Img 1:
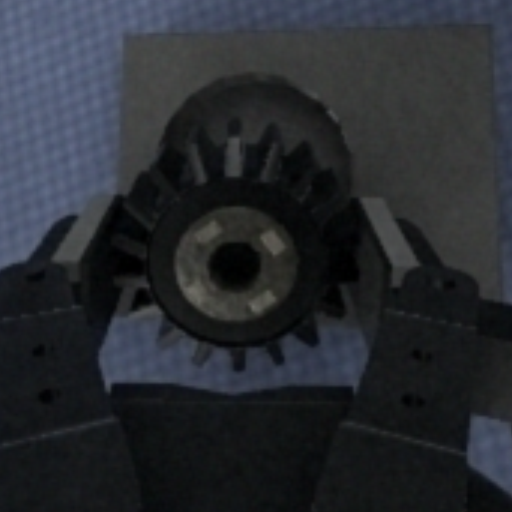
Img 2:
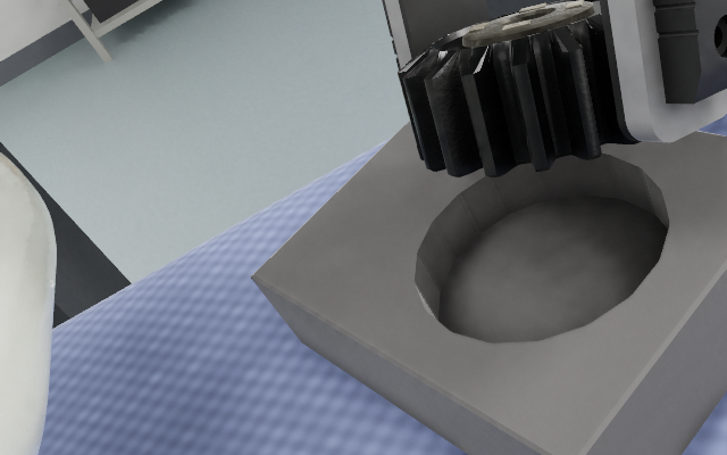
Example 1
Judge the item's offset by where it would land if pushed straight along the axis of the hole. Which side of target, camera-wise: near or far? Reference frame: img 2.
Far.
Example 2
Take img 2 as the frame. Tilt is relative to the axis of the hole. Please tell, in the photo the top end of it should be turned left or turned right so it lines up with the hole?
left
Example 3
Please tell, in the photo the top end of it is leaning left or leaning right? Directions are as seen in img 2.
right
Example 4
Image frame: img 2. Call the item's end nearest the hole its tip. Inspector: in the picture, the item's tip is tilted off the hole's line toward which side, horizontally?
Left
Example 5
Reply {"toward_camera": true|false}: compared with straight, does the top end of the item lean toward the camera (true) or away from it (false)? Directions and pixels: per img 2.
{"toward_camera": false}
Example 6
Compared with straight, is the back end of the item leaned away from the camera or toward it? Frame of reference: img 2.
Away from the camera
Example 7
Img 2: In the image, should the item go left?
Yes
